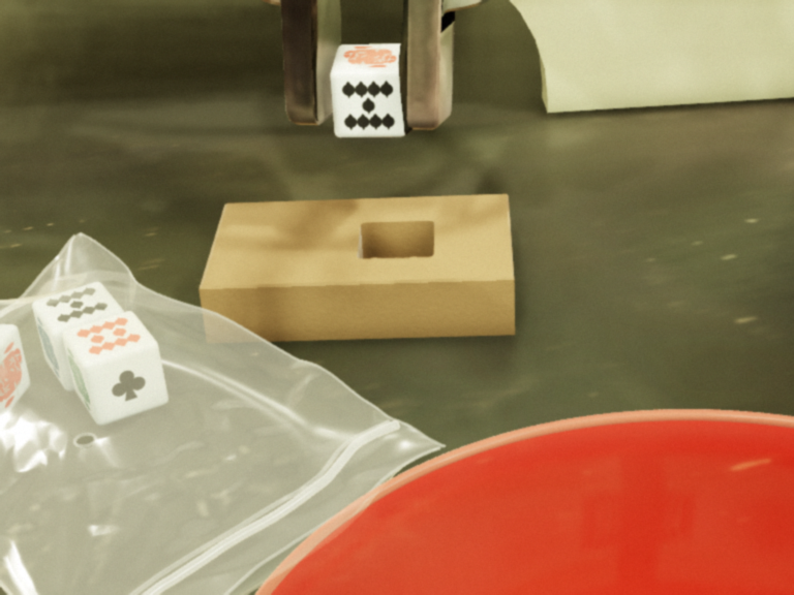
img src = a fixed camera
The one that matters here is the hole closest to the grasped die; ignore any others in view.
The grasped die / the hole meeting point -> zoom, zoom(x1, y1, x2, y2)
zoom(240, 0, 590, 350)
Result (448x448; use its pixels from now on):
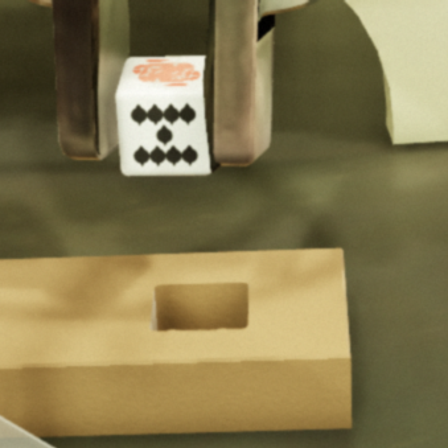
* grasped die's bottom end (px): (171, 157)
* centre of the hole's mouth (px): (200, 306)
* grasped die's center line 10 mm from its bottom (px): (167, 104)
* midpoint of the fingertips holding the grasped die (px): (166, 149)
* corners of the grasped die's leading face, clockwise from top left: (131, 138), (220, 137), (213, 177), (120, 179)
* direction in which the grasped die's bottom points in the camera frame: [0.06, 0.85, 0.53]
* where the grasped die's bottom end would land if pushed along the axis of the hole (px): (180, 294)
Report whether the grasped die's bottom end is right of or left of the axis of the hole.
left
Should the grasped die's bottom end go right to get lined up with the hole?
yes
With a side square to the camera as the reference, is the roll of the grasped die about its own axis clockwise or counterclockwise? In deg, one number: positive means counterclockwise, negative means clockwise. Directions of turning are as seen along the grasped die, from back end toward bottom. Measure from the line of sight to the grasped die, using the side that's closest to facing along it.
-7.0
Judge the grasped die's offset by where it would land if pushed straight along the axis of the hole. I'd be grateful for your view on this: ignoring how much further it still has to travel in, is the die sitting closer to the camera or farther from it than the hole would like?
farther
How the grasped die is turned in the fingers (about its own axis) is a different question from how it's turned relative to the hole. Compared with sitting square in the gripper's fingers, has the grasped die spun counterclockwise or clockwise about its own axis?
counterclockwise
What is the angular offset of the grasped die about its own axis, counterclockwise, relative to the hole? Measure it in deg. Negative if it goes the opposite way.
-2.5
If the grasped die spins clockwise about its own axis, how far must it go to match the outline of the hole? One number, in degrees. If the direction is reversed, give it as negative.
-2.5
